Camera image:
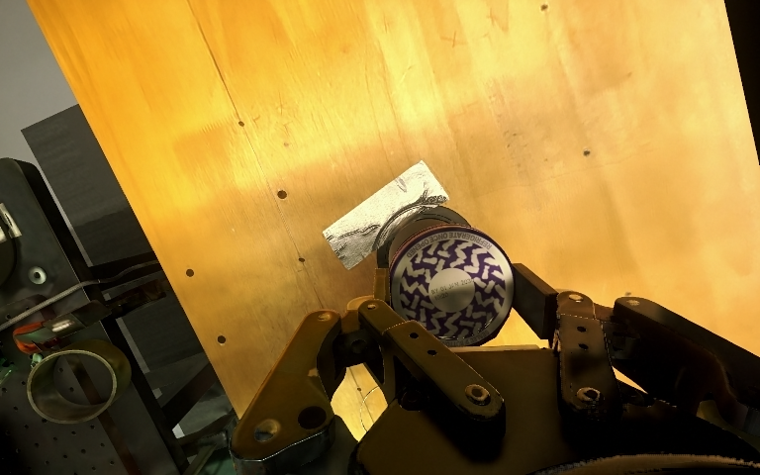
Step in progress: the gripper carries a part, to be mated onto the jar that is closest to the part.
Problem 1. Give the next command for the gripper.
Shift the part 10.1 mm to the right and 16.2 mm toward the bottom of the picture. Then push it straight on.
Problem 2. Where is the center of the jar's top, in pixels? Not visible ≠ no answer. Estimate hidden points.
(459, 304)
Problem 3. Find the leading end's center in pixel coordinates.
(448, 285)
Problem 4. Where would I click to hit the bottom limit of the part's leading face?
(446, 342)
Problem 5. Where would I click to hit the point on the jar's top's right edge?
(511, 304)
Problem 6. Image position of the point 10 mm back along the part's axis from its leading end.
(452, 291)
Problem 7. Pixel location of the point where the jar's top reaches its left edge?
(408, 303)
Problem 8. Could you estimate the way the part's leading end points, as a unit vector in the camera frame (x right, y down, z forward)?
[0.02, -0.17, 0.99]
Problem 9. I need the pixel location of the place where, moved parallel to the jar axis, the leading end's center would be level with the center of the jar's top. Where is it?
(443, 277)
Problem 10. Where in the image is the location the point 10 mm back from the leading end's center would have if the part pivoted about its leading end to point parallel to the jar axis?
(452, 291)
